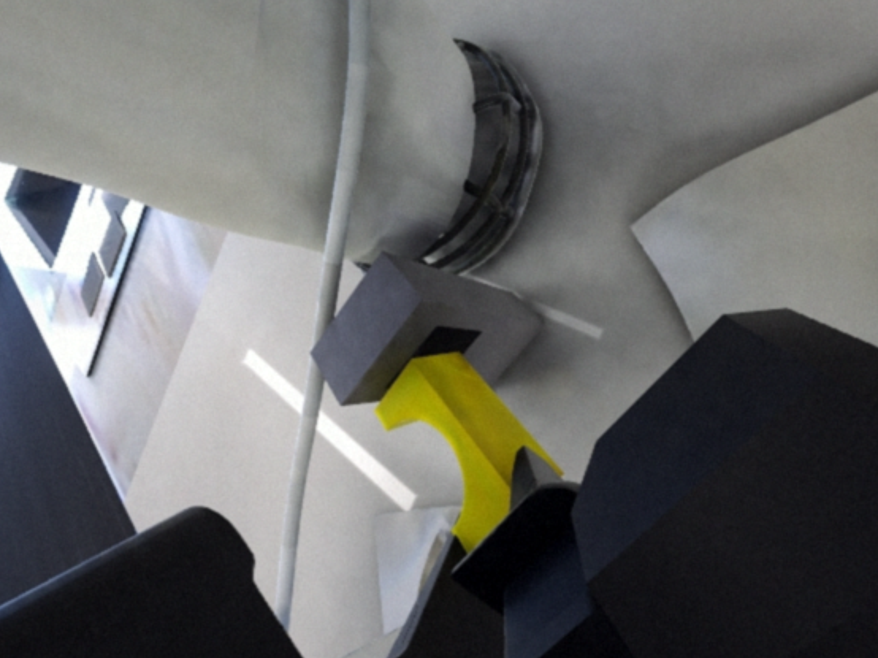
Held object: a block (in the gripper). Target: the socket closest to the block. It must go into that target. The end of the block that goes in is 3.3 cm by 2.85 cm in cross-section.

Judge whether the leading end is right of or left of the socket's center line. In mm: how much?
11.4 mm left
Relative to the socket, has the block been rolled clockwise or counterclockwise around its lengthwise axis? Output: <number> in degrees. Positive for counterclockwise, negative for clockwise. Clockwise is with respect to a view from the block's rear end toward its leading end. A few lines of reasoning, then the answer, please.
Across its leading end, its midline runs from (401, 402) to (435, 354)
Matched to the socket, that would run from (398, 403) to (438, 354)
So it's rolled about 7° counterclockwise
So: 7
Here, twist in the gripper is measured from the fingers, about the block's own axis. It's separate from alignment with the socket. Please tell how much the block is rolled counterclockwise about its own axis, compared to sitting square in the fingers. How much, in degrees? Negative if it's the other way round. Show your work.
Across its leading end, its midline runs from (401, 402) to (435, 354)
Square in the fingers, that would run from (398, 403) to (438, 354)
So it's rolled about 7° counterclockwise
So: 7
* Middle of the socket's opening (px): (436, 358)
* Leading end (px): (418, 379)
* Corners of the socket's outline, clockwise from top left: (434, 325), (482, 331), (438, 384), (384, 388)
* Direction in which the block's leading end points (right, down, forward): [-0.59, -0.62, 0.52]
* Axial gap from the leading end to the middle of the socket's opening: 1.4 mm
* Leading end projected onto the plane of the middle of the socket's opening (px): (416, 376)
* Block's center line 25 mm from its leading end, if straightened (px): (454, 428)
